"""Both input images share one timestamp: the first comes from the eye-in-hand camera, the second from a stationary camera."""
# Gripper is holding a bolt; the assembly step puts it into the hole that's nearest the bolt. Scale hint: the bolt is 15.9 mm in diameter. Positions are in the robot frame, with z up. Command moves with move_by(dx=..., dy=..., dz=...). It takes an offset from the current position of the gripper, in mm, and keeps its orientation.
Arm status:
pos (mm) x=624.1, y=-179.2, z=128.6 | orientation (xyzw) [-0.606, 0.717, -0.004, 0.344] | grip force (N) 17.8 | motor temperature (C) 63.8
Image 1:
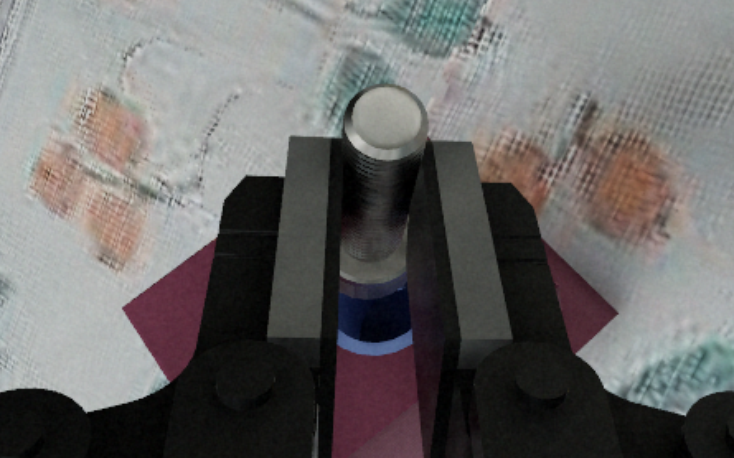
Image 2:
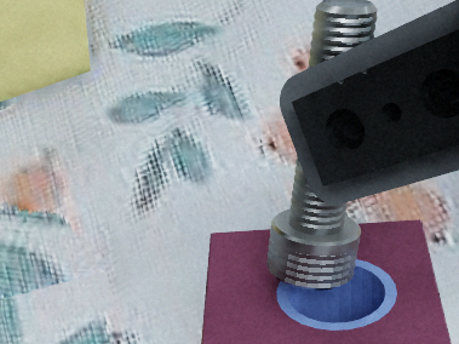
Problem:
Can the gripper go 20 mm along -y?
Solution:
move_by(dx=0.0, dy=-20.0, dz=0.0)
